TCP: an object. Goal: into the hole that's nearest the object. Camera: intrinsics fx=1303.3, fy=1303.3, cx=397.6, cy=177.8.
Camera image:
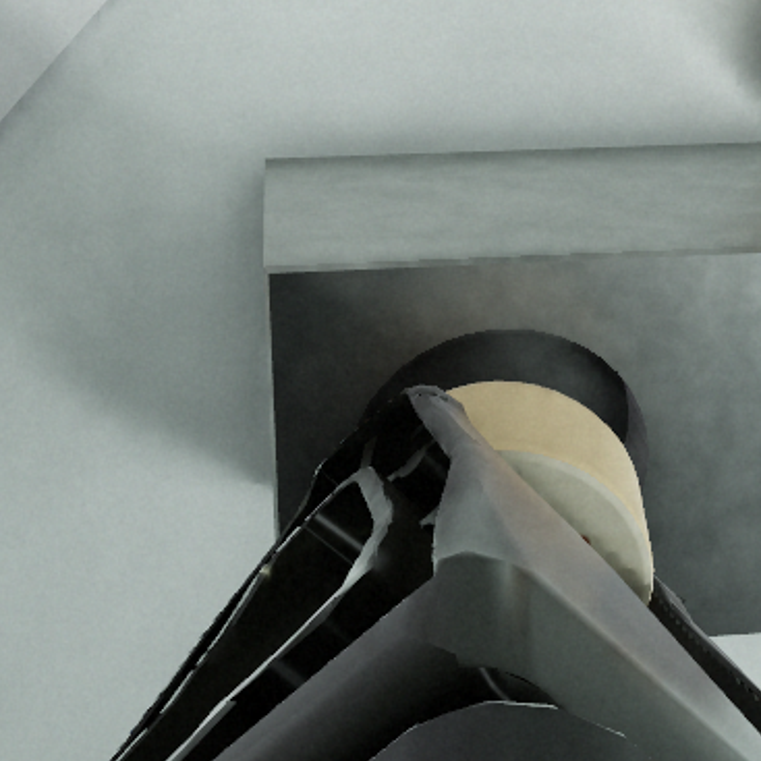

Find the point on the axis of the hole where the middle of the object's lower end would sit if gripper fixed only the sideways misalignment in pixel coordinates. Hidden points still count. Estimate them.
(508, 496)

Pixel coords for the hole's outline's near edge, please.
(459, 336)

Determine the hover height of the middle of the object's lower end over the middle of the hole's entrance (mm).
5.1

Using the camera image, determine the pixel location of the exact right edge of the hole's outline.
(645, 422)

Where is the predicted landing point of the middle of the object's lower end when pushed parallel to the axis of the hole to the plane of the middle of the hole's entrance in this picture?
(493, 467)

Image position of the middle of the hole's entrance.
(499, 467)

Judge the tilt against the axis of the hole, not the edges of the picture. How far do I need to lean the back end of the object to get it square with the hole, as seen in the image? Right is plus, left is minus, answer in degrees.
9°

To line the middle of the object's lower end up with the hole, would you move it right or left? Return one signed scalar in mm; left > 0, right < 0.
-0.5

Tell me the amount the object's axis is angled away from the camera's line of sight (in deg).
33

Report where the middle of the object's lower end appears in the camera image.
(502, 496)
